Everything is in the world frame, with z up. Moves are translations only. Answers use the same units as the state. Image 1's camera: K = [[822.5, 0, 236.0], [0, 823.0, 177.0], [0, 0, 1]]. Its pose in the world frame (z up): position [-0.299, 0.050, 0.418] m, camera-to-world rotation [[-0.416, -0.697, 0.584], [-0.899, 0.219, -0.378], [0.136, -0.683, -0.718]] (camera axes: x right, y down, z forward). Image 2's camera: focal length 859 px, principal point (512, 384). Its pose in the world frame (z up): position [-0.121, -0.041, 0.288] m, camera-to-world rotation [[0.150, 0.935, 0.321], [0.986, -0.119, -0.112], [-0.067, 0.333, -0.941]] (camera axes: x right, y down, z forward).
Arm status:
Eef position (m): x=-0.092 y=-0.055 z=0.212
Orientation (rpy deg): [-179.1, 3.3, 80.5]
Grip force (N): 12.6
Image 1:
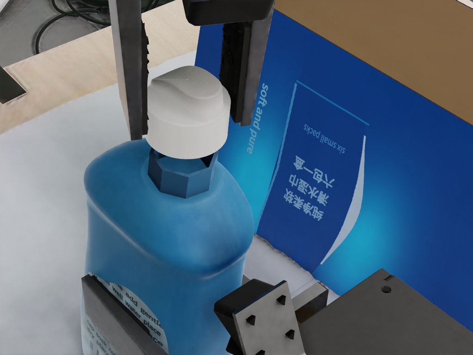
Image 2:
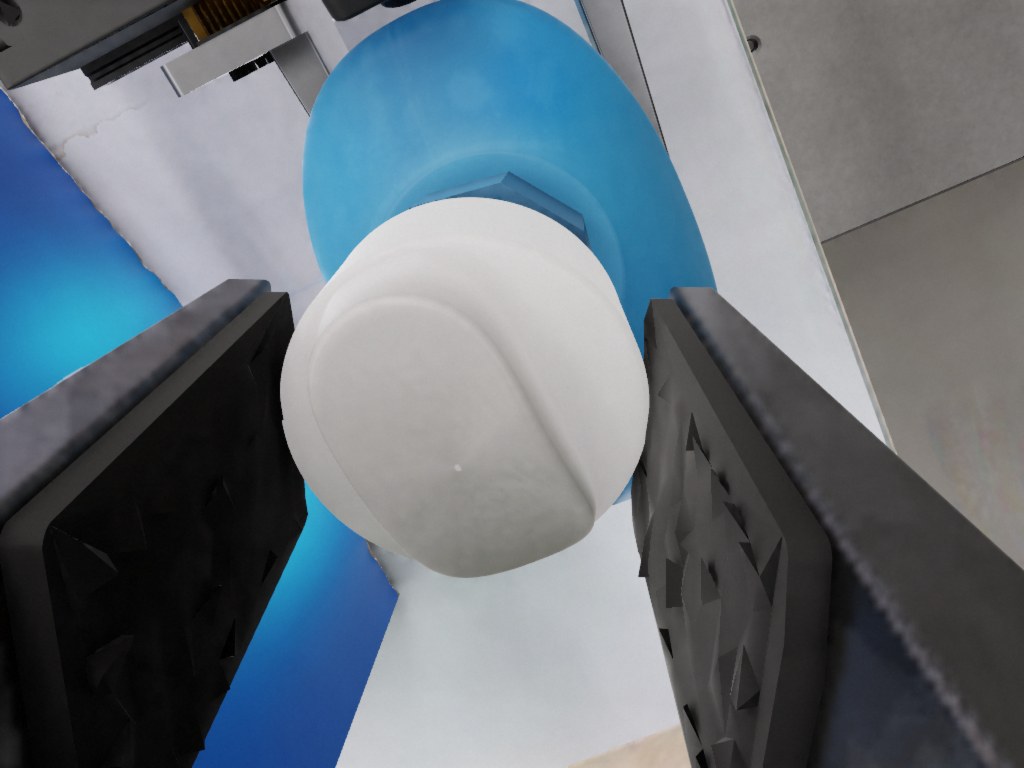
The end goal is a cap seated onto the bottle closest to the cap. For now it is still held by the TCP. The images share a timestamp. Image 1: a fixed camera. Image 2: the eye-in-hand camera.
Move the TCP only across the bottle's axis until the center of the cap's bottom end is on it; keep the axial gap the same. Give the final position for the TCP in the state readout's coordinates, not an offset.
x=-0.095 y=-0.054 z=0.212
